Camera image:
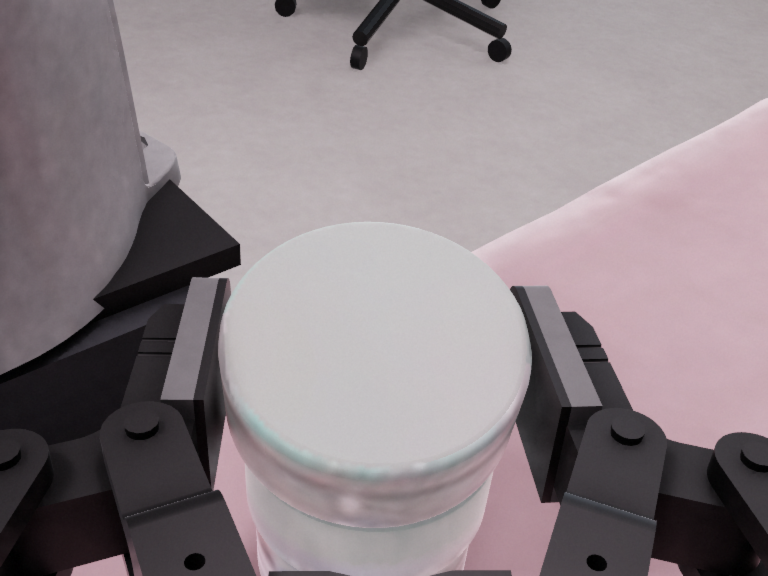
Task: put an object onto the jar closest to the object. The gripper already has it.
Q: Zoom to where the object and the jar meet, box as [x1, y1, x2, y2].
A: [210, 106, 680, 576]
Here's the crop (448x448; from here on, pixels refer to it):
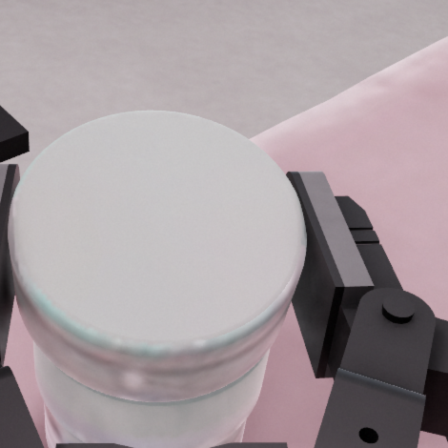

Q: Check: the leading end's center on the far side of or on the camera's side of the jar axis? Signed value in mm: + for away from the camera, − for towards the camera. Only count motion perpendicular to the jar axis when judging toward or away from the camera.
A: -0.2

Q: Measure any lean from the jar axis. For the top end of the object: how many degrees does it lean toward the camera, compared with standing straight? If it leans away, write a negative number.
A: +12°

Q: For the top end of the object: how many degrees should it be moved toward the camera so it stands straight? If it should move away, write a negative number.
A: -12°

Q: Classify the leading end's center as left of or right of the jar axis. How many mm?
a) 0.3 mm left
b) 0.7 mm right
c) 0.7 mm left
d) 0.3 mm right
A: c

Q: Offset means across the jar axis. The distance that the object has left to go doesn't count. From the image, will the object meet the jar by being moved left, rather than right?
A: No
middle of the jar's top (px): [154, 303]
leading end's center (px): [153, 273]
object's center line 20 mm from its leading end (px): [159, 215]
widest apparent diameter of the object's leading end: 275 px
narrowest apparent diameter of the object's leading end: 232 px
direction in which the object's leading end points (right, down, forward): [-0.07, 0.63, 0.77]
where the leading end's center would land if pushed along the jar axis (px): [150, 303]
